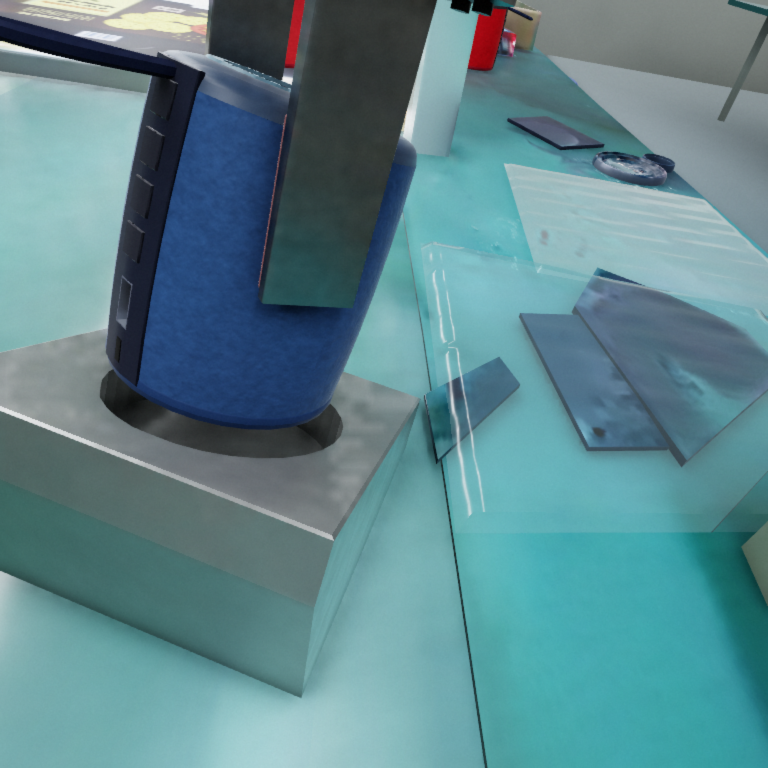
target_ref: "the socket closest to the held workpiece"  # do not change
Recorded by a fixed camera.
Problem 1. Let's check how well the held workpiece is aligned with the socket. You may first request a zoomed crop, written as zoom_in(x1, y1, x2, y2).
zoom_in(0, 0, 460, 460)
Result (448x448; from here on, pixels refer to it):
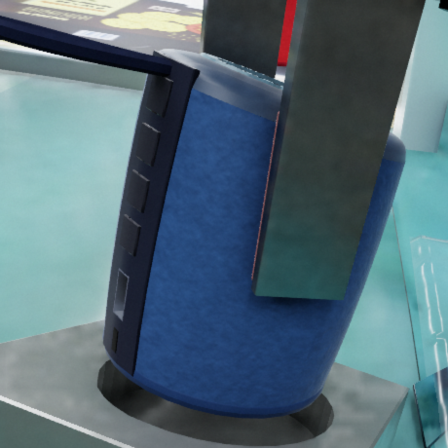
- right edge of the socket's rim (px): (333, 410)

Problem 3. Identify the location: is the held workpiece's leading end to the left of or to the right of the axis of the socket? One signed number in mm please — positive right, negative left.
-3.2

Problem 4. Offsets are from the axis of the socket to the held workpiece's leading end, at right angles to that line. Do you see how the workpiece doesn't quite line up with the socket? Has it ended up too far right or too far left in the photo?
It's ended up too far left.
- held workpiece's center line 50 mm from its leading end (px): (256, 220)
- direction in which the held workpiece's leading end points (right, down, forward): [-0.34, 0.85, 0.40]
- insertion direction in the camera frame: [-0.27, 0.91, 0.30]
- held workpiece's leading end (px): (219, 358)

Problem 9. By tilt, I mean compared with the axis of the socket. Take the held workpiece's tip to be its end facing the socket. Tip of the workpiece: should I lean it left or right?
Right.

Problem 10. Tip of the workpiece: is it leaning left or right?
Left.
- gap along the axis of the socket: 6.8 mm
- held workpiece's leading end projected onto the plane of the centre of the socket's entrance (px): (215, 376)

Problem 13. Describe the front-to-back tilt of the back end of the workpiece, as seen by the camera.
Leaning toward the camera

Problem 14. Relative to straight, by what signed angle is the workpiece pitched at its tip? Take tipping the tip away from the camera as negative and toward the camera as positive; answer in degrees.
-7.6°
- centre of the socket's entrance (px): (222, 389)

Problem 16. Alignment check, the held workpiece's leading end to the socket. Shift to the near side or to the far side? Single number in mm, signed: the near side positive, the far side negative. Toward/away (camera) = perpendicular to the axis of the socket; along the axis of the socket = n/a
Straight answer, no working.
+10.8

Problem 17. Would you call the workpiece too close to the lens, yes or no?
No
